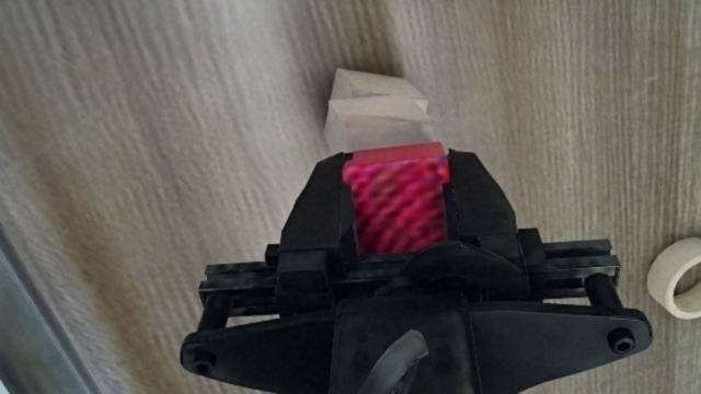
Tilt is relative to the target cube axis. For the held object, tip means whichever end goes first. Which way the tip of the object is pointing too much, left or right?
It points too much to the right.

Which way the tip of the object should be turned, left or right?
It should be turned to the left.

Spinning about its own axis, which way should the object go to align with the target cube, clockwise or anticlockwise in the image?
It should go clockwise.

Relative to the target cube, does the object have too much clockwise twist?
No.

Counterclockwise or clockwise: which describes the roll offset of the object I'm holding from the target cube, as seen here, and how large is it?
Counterclockwise, 5.9°.

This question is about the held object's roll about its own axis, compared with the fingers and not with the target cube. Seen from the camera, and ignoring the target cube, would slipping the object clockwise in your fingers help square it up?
Yes

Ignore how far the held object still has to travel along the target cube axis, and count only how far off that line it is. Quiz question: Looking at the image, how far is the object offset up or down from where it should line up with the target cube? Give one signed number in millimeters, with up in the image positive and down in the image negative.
-3 mm

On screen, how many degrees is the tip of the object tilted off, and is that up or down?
12.7°, down

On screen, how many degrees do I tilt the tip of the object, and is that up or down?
12.7°, up
